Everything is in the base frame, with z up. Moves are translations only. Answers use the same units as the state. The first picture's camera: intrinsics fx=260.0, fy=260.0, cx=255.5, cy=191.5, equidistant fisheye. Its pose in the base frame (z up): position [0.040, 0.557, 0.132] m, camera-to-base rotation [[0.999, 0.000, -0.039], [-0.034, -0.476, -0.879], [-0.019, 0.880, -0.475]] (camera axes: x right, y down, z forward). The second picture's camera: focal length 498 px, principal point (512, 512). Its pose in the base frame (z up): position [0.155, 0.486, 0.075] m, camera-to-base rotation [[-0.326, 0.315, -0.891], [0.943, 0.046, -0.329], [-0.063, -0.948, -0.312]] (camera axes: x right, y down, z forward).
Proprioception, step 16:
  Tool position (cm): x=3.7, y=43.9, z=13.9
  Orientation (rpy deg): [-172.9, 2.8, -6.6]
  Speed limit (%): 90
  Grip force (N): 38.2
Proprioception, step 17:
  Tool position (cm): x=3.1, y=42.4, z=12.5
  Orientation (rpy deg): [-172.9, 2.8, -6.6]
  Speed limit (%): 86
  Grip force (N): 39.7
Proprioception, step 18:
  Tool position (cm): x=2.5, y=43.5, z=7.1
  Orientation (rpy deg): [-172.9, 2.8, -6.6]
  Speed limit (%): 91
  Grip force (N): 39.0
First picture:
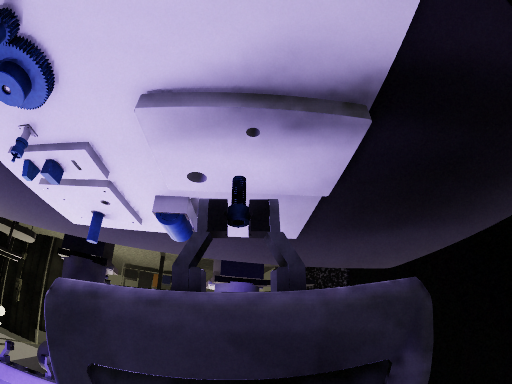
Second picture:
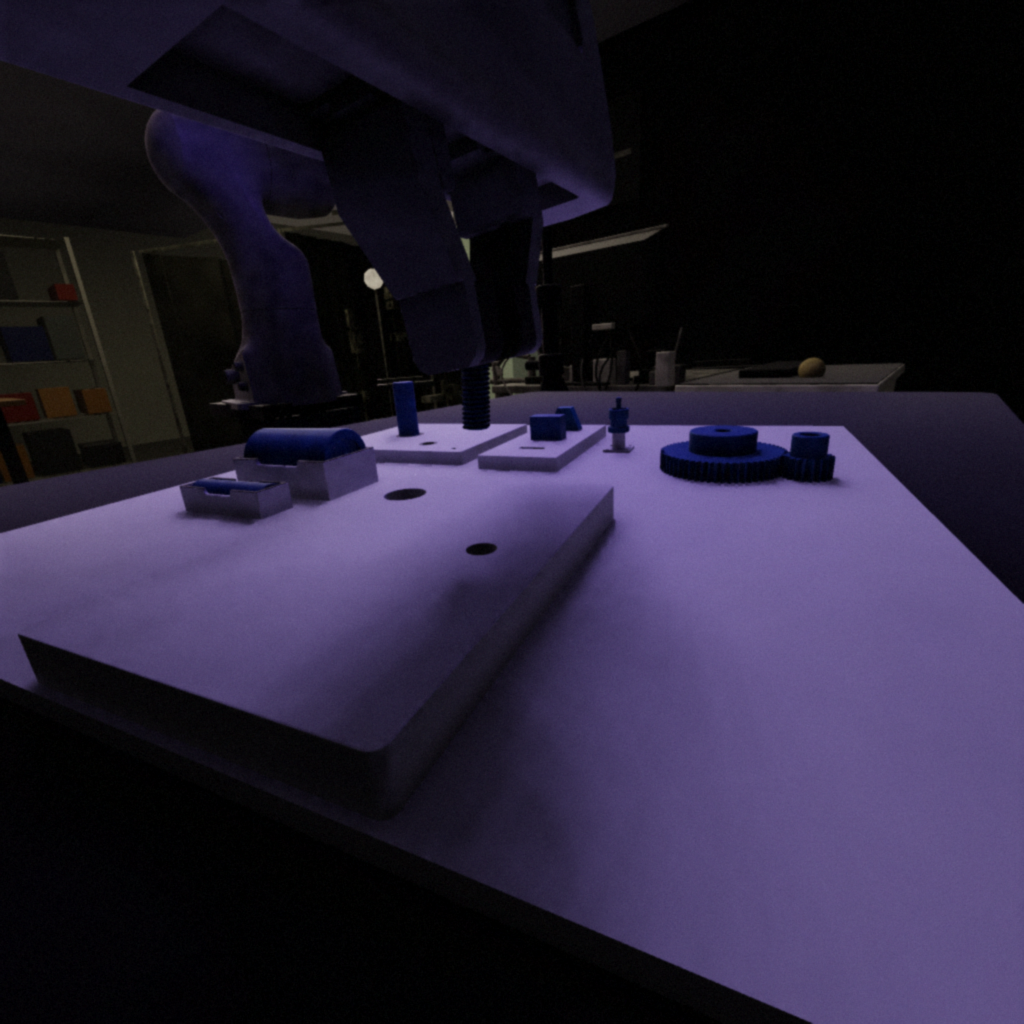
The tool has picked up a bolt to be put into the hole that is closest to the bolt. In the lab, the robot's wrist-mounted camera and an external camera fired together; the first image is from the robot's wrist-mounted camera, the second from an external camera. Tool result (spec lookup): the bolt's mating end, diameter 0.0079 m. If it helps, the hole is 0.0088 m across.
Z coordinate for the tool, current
7.1
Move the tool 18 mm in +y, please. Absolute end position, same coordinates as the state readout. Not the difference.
x=2.5, y=45.3, z=7.1
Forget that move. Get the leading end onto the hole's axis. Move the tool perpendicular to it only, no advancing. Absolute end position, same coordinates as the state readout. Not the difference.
x=3.2, y=43.6, z=7.1
